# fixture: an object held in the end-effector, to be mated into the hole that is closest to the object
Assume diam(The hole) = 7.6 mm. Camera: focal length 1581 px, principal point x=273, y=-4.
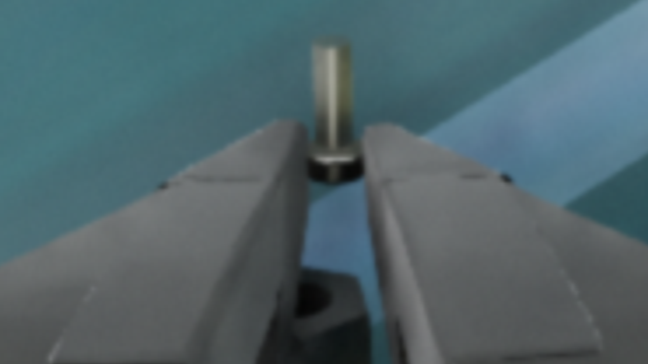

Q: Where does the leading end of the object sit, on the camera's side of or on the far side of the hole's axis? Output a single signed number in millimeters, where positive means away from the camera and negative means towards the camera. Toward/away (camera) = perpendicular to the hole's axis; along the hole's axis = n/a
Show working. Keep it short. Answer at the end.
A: Leading end at x=336, y=172, hole at x=295, y=299
Gap along the axis ≈ 10.3 mm
Pushed straight in, it lands at x=339, y=261
Its miss has a component of 36.4 px away from the camera
Scale that way ≈ 4.49 px/mm
Offset = 36.4 / 4.49 = 8.1 mm
=> 8.1

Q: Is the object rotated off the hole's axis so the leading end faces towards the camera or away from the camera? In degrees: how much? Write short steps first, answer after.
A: If it were straight, the object would be seen about 66° from end-on
It's seen about 66° from end-on
Its back end leans 66 - 66 = 0°
=> 0 deg

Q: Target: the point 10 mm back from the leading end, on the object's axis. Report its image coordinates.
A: x=334, y=83

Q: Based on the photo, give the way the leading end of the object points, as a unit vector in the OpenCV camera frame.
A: [0.04, 0.95, 0.30]

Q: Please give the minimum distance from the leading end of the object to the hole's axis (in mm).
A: 9.4 mm
